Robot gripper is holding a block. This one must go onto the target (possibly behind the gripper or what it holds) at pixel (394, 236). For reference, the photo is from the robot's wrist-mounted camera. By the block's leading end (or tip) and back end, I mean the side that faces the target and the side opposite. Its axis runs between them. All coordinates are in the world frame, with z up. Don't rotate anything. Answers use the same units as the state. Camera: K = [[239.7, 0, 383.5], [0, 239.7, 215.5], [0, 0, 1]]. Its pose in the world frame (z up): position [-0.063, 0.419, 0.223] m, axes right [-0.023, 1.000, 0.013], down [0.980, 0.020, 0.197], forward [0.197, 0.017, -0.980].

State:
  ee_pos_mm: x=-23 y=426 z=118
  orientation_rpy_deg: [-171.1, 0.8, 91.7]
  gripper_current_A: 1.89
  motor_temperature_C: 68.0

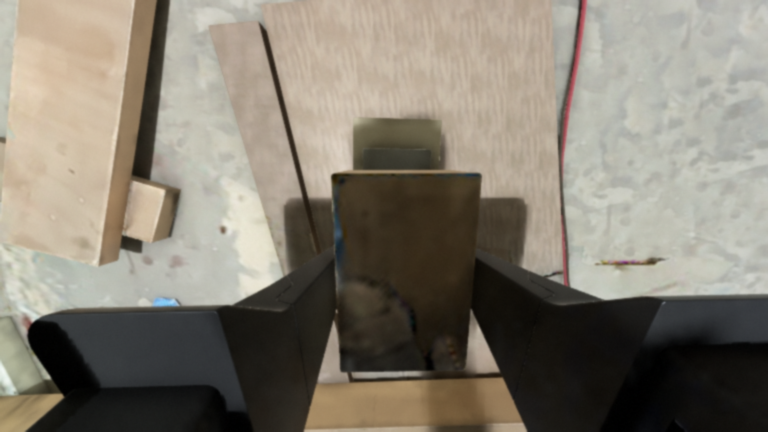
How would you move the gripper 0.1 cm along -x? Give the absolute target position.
x=-24 y=426 z=118

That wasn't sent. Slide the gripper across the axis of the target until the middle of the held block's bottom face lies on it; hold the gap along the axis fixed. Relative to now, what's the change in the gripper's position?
x=3 y=0 z=0
